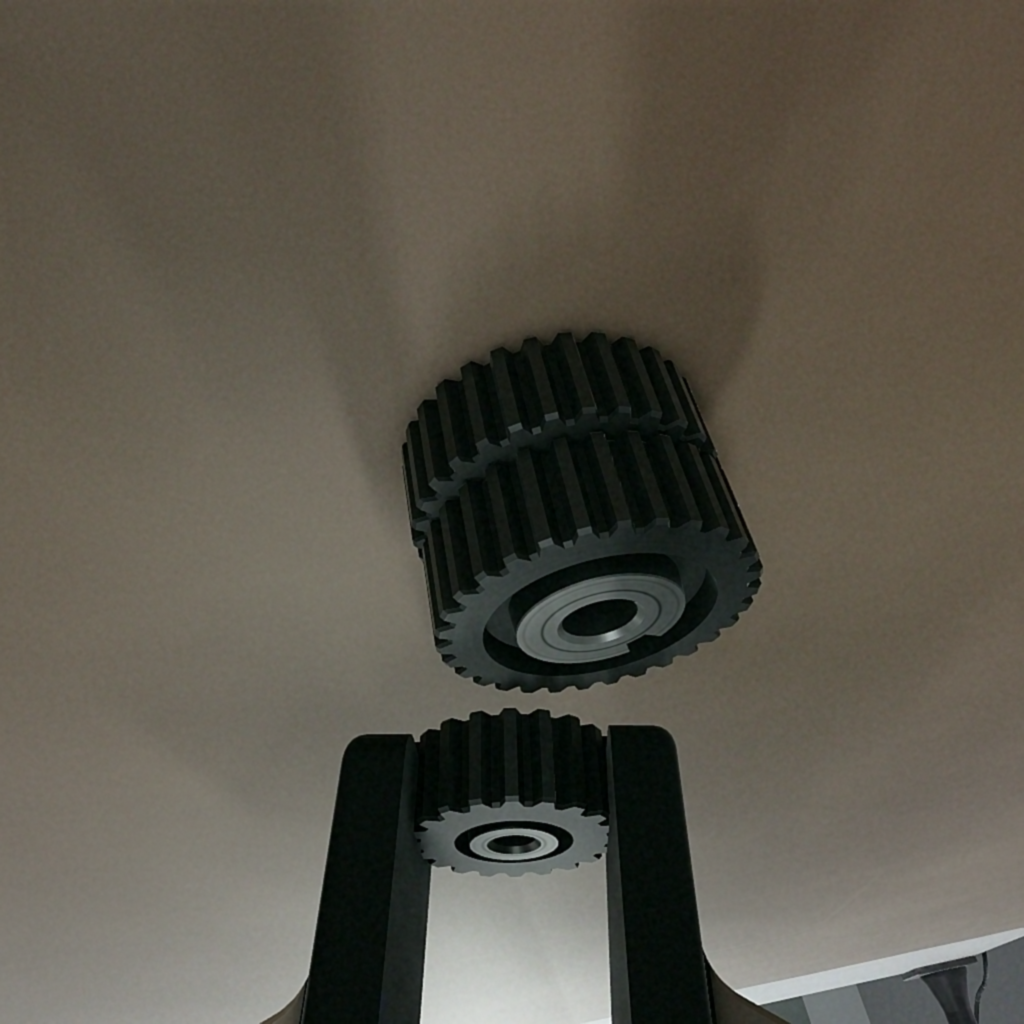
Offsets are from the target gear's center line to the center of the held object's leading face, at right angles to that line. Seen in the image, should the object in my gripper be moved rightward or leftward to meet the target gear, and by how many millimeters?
Rightward, 12 mm
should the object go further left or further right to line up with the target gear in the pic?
further right
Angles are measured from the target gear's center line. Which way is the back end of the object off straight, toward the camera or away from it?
Toward the camera, by 5.8°.
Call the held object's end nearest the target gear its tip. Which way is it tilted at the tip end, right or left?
right
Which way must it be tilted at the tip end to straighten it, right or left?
left
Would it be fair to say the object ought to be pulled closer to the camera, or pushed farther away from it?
pulled
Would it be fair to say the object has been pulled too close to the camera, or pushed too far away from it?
pushed
